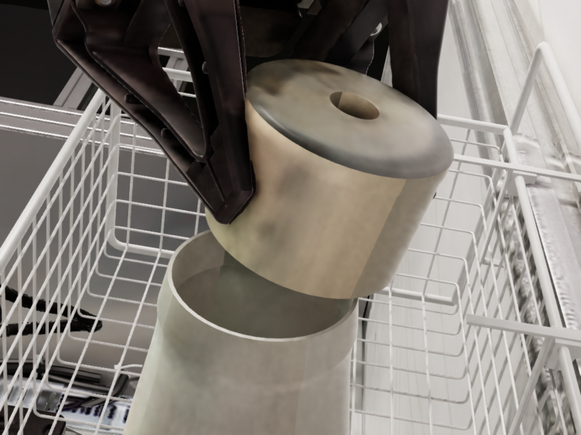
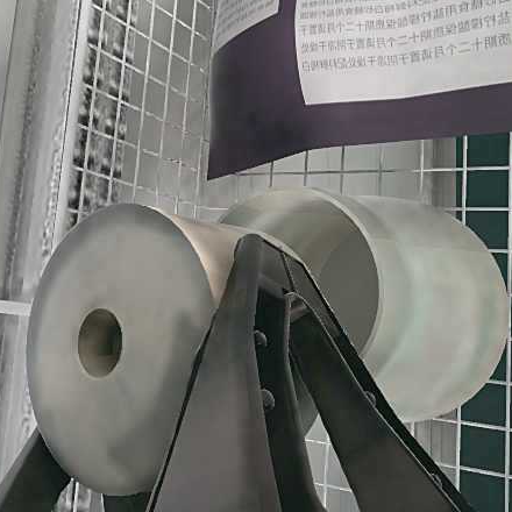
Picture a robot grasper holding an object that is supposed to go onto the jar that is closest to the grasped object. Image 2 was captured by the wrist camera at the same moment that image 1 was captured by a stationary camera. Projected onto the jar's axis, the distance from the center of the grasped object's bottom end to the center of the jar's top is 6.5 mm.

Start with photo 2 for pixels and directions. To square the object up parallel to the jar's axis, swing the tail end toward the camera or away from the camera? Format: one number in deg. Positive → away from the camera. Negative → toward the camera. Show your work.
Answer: If it were straight, the object would be seen about 30° from end-on
It's seen about 39° from end-on
Its tail end leans 39 - 30 = 9° away from the camera, so its leading end points toward the camera
Answer: -9

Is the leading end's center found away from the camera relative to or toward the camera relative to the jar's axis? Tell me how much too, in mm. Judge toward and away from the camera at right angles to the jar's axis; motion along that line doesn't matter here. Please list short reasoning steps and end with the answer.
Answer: Photo 2: leading end at (230, 345), jar at (279, 289)
Photo 1: leading end at (302, 231), jar at (264, 277)
Let g be the gap along the axis, d the offset away from photo 2's camera, and s the offset downward in photo 2
s ≈ 12.5 mm
In photo 2 it looks 8.6 mm out along the axis: 0.45 g + 0.89 d - 0.08 s = 8.6
In photo 1 it looks 12.7 mm out along the axis: 0.81 g + 0.01 d + 0.59 s = 12.7
Solving: g = 6.5 mm, d = 7.5 mm
Answer: away, 7.5 mm

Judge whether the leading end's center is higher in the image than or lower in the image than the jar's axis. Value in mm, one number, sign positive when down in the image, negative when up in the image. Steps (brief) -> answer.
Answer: Leading end at (230, 345), jar at (279, 289)
Gap along the axis ≈ 6.5 mm
Pushed straight on, it lands at (245, 345)
Its miss has a component of 58.3 px down in the image
Scale that way ≈ 4.68 px/mm
Offset = 58.3 / 4.68 = 12.5 mm
Answer: 12.5
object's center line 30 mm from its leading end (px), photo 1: (345, 128)
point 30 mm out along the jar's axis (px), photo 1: (284, 169)
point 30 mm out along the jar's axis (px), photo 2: (205, 278)
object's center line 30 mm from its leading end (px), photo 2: (125, 343)
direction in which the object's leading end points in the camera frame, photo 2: [0.68, 0.18, 0.72]
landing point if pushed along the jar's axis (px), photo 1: (298, 253)

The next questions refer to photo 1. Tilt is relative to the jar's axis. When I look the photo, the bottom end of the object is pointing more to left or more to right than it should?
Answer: left

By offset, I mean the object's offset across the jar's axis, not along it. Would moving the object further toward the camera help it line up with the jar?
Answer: Yes

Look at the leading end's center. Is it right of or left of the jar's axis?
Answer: right
